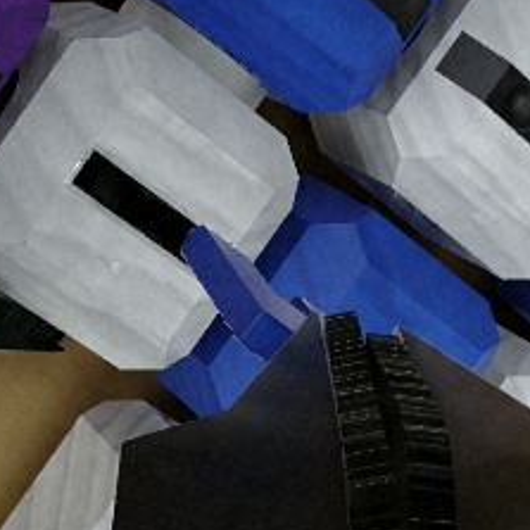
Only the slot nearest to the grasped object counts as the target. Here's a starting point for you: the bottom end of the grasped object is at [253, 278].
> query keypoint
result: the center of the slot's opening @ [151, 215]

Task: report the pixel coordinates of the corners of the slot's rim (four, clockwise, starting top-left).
[96, 150], [226, 246], [203, 278], [72, 184]

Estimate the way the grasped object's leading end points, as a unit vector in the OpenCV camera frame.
[-0.29, -0.45, 0.84]

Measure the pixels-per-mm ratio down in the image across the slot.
10.1

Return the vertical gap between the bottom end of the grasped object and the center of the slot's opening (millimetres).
28 mm

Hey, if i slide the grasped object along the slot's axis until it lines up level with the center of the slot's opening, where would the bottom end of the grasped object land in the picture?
[143, 202]

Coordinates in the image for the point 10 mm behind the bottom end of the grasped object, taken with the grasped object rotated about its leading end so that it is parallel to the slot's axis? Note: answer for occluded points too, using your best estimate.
[302, 311]

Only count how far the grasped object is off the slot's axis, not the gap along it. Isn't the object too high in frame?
Yes

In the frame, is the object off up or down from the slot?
up

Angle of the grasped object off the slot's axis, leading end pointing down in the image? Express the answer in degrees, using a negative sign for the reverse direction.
-4
